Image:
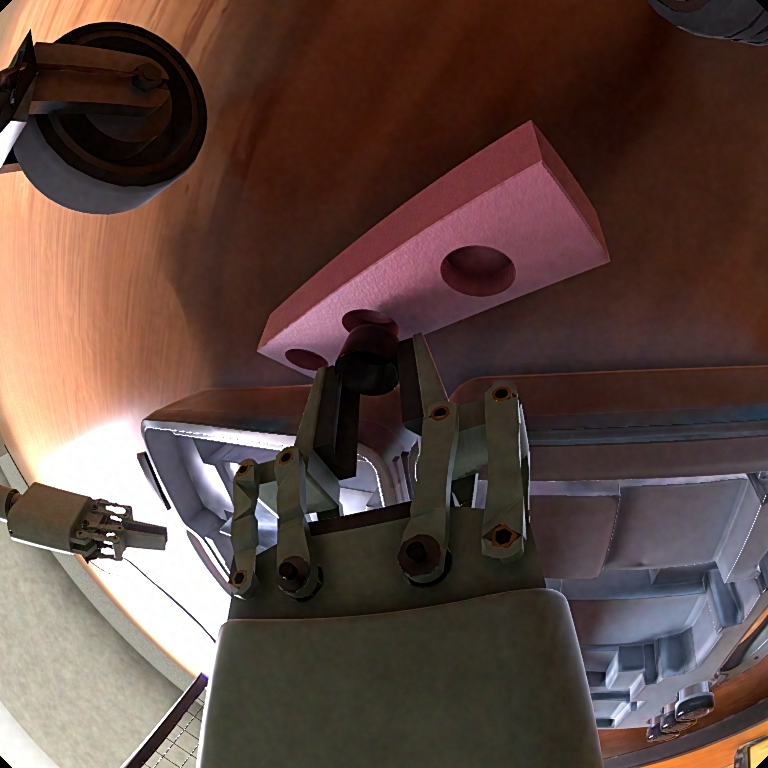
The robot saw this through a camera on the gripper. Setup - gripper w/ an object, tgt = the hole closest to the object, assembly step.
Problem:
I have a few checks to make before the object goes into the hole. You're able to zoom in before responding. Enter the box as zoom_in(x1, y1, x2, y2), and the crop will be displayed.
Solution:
zoom_in(330, 270, 460, 400)
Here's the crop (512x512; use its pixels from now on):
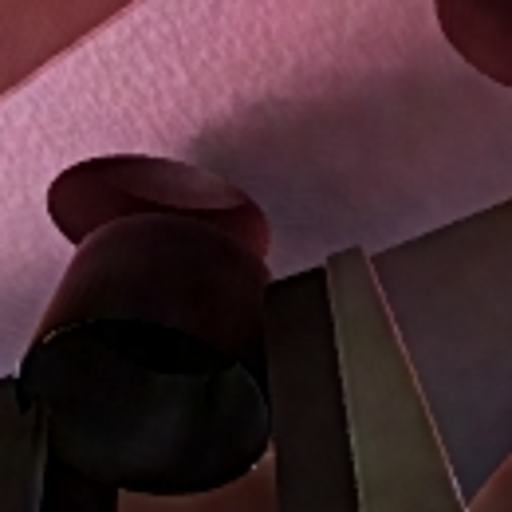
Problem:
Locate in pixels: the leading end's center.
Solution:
[175, 290]
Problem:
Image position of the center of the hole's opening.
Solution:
[158, 222]
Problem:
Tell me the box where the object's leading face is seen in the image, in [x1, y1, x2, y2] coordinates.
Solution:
[69, 207, 282, 365]
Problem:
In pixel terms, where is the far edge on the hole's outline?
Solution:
[146, 278]
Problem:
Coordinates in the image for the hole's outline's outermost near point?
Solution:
[171, 159]
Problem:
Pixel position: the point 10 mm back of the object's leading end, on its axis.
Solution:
[159, 350]
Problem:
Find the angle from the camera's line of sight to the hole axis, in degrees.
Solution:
58
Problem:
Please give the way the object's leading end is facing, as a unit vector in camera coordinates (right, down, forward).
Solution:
[0.16, -0.75, 0.64]
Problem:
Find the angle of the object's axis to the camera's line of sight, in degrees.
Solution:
45
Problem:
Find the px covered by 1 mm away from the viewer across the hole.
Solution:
4.3
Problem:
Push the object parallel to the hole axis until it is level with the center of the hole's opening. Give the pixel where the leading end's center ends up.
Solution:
[192, 213]
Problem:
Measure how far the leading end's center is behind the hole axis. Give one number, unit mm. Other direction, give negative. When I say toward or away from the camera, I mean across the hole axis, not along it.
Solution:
-3.7
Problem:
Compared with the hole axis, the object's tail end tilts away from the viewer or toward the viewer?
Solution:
Toward
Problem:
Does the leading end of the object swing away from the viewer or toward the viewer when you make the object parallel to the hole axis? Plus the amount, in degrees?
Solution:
16 deg toward
